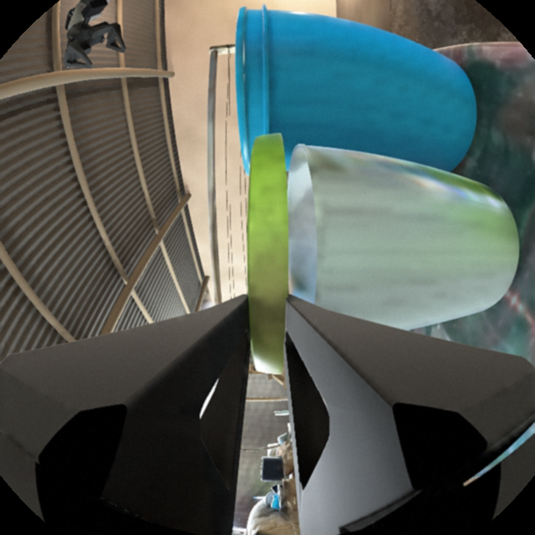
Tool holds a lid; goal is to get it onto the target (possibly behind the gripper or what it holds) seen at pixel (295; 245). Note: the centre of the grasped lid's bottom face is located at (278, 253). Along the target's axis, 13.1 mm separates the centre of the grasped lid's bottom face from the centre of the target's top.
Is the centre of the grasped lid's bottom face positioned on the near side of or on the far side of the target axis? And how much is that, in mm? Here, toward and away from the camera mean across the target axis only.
Can't tell exactly from this view: somewhere between 31 mm to the near side and 9 mm to the near side. A closer look or another angle would help.
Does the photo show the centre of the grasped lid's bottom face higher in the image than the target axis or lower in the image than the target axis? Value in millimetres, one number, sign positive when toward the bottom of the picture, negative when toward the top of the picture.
5
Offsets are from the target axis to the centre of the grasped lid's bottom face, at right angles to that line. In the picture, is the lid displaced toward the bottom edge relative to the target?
Yes
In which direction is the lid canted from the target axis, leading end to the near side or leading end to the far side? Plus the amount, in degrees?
1° to the near side
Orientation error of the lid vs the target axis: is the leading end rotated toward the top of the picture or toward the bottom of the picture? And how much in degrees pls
1° down
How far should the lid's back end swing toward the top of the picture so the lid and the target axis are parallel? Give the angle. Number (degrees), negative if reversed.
-1
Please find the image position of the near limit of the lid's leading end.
(288, 257)
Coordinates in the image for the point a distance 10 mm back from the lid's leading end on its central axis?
(261, 253)
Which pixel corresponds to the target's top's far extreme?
(286, 246)
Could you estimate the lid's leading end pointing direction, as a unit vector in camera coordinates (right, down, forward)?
[1.00, 0.00, 0.00]
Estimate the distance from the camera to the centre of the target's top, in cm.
16.0 cm
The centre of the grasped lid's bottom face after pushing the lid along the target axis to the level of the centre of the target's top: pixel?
(300, 253)
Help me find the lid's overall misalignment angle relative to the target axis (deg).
1
